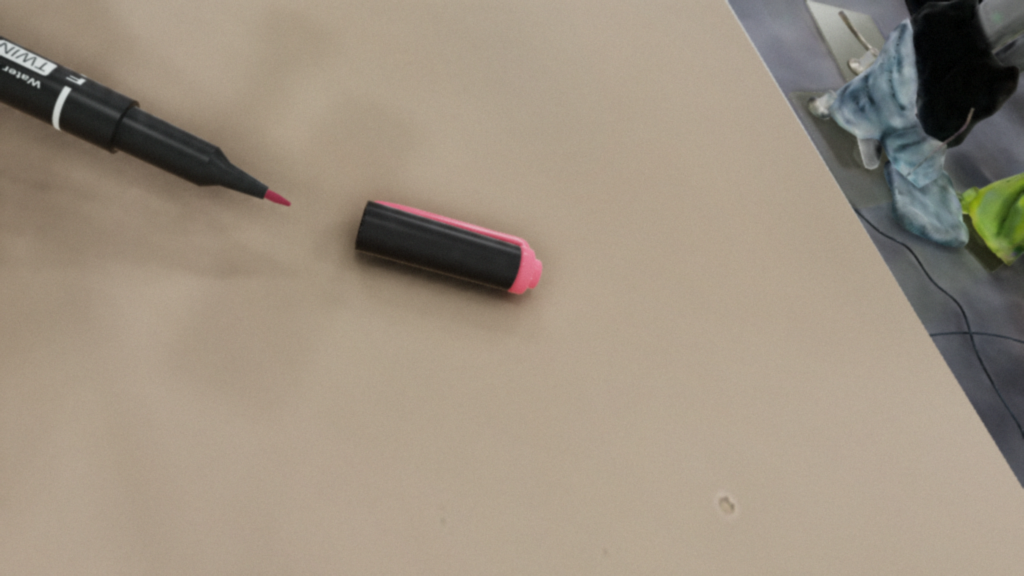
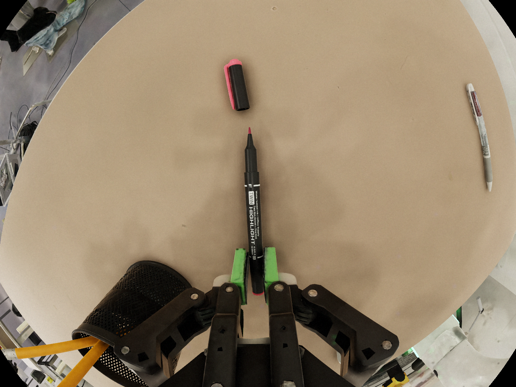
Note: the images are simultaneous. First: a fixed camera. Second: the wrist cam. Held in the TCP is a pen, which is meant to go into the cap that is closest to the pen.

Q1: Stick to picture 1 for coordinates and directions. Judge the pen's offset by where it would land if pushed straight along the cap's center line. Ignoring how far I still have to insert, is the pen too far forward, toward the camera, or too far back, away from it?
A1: It's too far forward.
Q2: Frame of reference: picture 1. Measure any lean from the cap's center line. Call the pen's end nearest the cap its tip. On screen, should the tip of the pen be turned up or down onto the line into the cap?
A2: up
